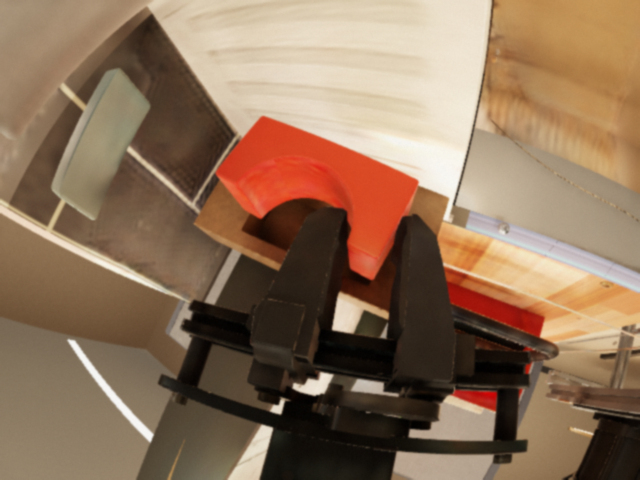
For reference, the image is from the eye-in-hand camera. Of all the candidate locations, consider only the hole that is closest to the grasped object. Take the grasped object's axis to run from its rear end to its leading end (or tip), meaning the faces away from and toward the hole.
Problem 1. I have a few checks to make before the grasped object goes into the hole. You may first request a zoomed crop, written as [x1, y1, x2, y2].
[210, 40, 540, 370]
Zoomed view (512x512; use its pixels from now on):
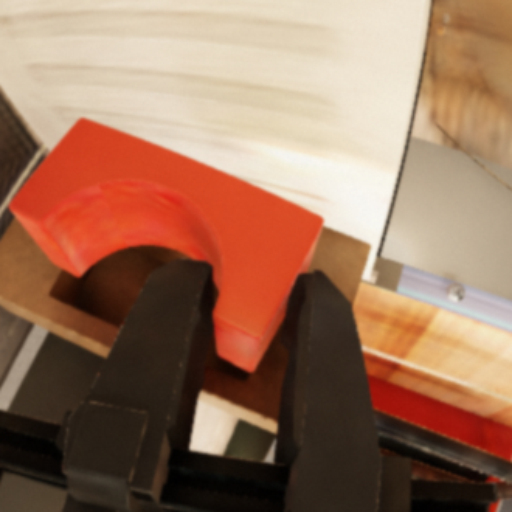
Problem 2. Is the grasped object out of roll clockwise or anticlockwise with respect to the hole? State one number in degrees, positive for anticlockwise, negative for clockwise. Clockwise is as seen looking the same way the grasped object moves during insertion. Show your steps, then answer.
Across its leading end, its midline runs from (143, 315) to (201, 226)
Matched to the hole, that would run from (149, 317) to (196, 224)
So it's rolled about 6° clockwise
Answer: -6
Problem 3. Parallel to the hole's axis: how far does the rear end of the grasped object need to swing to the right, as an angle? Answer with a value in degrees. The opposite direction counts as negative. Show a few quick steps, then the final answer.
Leading end at (173, 269)
30 mm back along its center line: (155, 207)
If it were straight, that would be at (156, 208)
The difference has a component of 0.3 px to the left
At about 5.04 px/mm, that's 0.3 / 5.04 = 0.1 mm
Its rear end leans asin(0.1 / 30) = 0° that way
Answer: 0
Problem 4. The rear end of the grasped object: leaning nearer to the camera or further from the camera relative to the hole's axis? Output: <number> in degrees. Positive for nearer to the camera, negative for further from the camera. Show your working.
If it were straight, the grasped object would be seen about 25° from end-on
It's seen about 25° from end-on
Its rear end leans 25 - 25 = 0°
Answer: 0
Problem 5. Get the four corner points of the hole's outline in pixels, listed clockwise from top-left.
(94, 214), (286, 286), (246, 382), (47, 295)
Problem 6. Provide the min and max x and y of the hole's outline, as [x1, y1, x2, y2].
[47, 214, 286, 382]
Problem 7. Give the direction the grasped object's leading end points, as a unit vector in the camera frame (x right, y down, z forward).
[0.12, 0.33, 0.94]
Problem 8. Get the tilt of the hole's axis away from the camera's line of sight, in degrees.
23°
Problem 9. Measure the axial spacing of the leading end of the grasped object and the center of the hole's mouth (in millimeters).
10.8 mm
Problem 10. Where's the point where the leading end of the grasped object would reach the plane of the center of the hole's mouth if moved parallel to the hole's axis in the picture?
(177, 284)
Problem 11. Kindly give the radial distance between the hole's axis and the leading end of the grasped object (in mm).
4.4 mm
